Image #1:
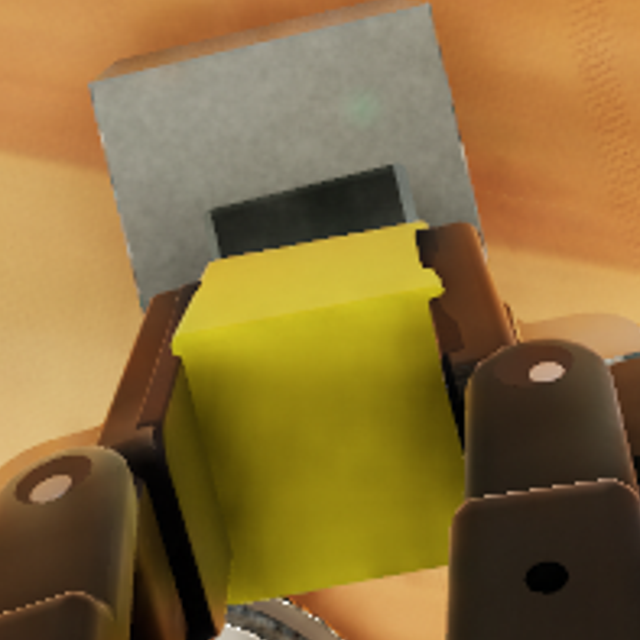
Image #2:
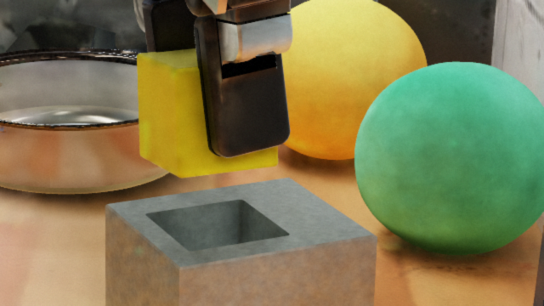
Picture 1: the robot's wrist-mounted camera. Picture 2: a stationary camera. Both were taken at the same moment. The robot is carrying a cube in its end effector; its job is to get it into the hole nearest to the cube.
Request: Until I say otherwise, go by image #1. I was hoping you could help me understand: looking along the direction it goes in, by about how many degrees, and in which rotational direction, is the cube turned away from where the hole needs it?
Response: 2° clockwise

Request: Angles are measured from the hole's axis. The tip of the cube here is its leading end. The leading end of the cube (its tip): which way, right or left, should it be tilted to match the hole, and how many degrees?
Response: Left, 6°

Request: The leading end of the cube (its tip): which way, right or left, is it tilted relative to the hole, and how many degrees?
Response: Right, 6°

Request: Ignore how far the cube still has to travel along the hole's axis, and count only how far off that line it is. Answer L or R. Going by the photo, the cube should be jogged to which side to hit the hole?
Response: R

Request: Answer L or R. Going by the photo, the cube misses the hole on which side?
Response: L

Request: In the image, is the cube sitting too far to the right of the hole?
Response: No

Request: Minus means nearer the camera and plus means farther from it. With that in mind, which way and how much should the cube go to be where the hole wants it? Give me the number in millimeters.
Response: -3 mm
